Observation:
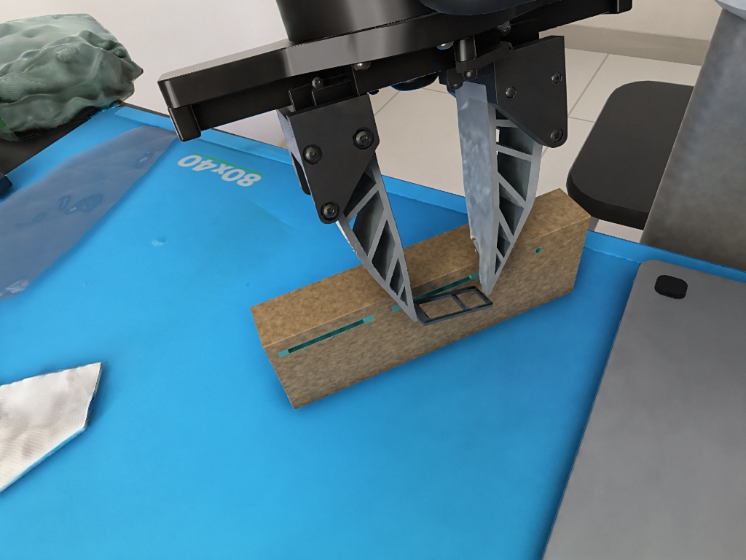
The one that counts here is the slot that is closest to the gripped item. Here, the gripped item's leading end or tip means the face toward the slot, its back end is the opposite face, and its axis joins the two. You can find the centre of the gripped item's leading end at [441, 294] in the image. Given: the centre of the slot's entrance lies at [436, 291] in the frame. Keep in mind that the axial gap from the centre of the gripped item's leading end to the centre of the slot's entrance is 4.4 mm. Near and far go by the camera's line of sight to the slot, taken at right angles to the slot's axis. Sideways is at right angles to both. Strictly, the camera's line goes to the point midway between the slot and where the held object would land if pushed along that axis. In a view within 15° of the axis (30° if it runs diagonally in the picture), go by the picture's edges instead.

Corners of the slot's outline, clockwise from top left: [400, 303], [471, 275], [471, 279], [401, 308]
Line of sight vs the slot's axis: 54.1 deg
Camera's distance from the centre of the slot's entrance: 21.5 cm
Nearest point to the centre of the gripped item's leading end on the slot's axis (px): [441, 298]
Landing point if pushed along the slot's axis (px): [436, 287]

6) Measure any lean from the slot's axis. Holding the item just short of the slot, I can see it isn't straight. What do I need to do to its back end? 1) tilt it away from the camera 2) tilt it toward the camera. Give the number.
1

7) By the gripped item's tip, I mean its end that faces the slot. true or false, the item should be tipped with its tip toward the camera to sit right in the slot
true

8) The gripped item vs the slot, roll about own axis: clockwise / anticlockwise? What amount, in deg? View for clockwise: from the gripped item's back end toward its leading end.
Clockwise, 10.5 deg

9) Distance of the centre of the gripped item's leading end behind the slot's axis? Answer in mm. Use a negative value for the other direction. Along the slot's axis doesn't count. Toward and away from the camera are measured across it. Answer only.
-2.4

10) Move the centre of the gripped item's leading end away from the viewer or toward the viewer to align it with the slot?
Away

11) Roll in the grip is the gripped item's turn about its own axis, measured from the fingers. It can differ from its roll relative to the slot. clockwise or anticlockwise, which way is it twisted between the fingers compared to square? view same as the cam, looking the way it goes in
clockwise

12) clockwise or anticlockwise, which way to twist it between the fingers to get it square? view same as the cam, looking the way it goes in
anticlockwise
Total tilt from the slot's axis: 9.6 deg
